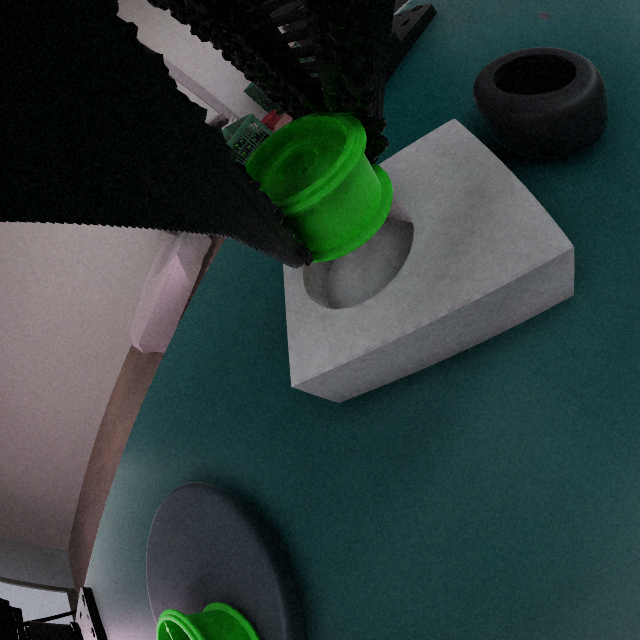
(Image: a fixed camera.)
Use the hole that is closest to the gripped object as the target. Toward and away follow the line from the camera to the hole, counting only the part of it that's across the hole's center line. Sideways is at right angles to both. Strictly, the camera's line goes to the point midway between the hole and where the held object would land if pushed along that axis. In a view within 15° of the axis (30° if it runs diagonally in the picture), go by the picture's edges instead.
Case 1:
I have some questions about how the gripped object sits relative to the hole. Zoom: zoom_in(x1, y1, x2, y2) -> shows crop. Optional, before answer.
zoom_in(230, 120, 470, 360)
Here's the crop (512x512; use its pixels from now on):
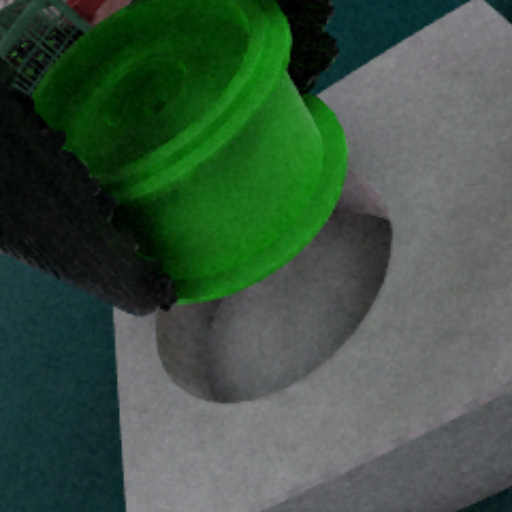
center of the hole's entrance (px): (263, 274)
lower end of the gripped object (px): (221, 191)
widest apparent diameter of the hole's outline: 280 px
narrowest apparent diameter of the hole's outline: 184 px
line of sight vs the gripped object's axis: 47 degrees
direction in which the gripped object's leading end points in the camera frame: [0.47, 0.33, 0.82]
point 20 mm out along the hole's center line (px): (167, 185)
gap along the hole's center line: 12.3 mm
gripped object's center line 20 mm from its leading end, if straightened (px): (113, 90)
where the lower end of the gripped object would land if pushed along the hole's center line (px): (275, 245)
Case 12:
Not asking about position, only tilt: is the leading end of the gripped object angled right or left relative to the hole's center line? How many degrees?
left, 6 degrees
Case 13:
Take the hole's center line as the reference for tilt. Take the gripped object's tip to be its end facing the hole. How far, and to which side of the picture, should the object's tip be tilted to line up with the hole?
6° to the right
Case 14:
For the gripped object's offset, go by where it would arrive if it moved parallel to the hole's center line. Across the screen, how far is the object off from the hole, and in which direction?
4.0 mm to the right
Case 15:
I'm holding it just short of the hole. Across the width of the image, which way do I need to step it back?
To the left.
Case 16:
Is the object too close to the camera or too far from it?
Too far
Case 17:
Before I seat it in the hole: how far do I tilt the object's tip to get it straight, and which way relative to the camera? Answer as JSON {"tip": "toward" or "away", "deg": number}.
{"tip": "toward", "deg": 11}
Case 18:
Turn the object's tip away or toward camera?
toward
